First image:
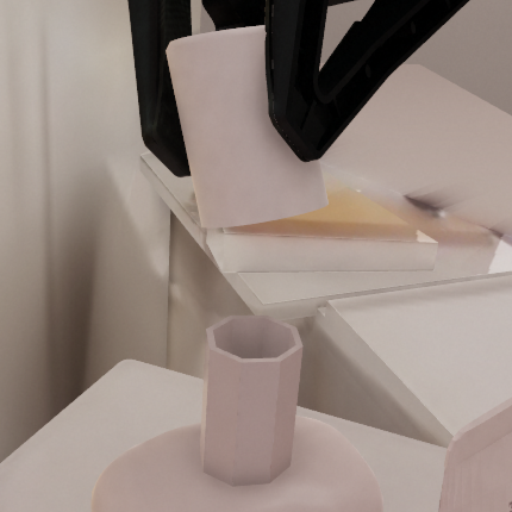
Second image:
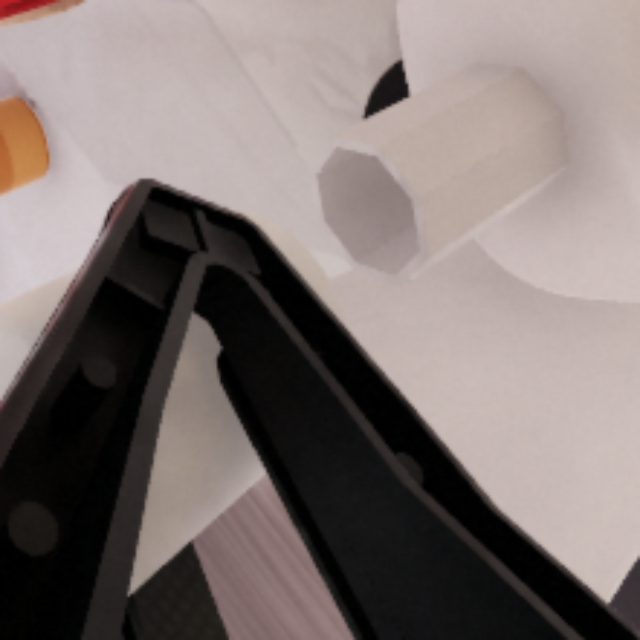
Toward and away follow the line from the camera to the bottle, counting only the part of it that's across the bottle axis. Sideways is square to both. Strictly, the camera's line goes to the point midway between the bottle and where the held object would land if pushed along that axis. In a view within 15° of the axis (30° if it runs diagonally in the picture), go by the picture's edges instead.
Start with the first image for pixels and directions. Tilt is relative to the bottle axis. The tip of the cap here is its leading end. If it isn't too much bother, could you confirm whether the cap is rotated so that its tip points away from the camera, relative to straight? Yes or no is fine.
No

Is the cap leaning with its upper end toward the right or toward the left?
Its upper end is leaning toward the left.

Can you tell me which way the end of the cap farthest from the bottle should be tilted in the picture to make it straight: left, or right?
Right

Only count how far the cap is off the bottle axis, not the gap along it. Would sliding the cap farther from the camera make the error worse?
Yes

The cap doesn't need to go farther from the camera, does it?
No, it doesn't.

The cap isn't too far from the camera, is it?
Yes, it is.
